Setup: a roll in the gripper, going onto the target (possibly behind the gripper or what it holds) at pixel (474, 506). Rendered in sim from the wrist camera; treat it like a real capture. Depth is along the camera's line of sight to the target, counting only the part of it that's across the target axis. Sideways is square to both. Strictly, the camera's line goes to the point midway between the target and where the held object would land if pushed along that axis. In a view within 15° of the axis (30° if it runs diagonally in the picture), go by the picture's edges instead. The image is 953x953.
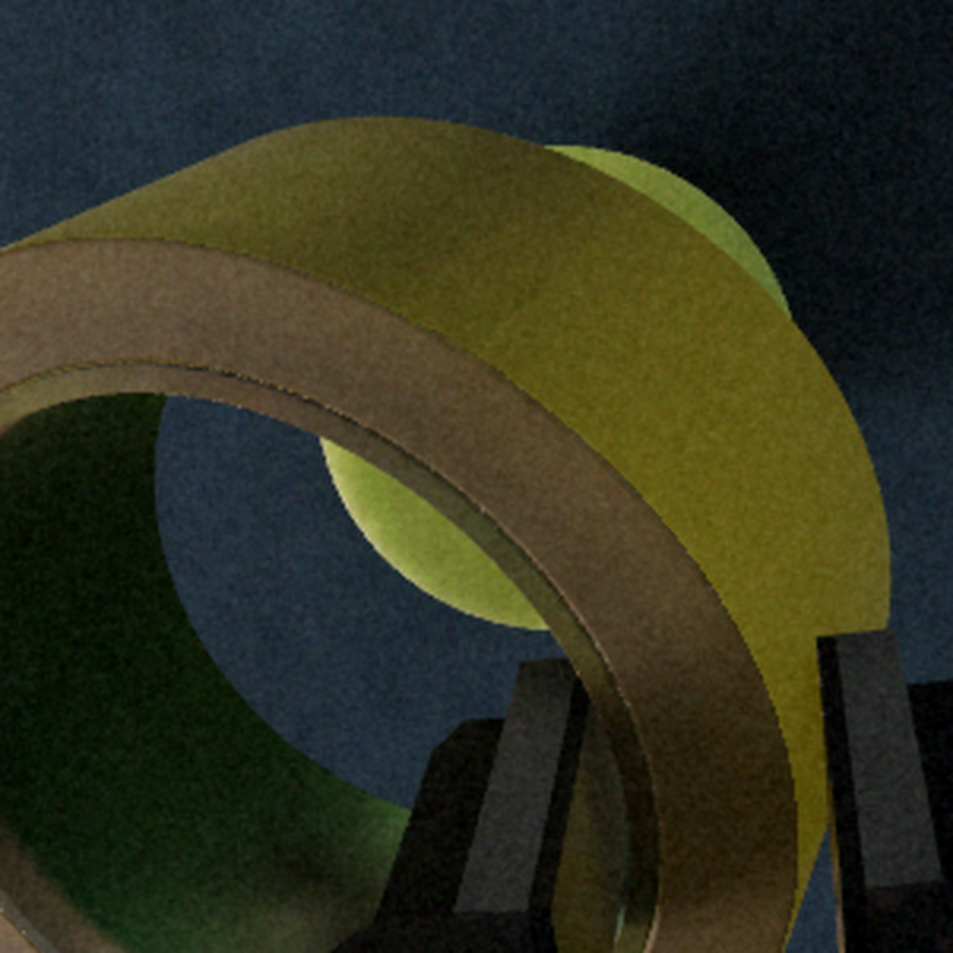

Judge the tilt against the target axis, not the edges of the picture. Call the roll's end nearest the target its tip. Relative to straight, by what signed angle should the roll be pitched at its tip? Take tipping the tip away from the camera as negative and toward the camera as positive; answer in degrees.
+5°
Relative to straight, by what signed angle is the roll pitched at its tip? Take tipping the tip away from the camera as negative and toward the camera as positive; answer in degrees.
-5°
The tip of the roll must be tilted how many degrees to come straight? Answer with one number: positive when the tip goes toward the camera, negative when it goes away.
+5°
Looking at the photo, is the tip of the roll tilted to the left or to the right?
To the right.
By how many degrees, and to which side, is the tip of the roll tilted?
4° to the right
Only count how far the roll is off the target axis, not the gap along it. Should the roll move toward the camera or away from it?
toward
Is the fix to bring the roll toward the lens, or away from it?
Toward the lens, 3.4 mm.
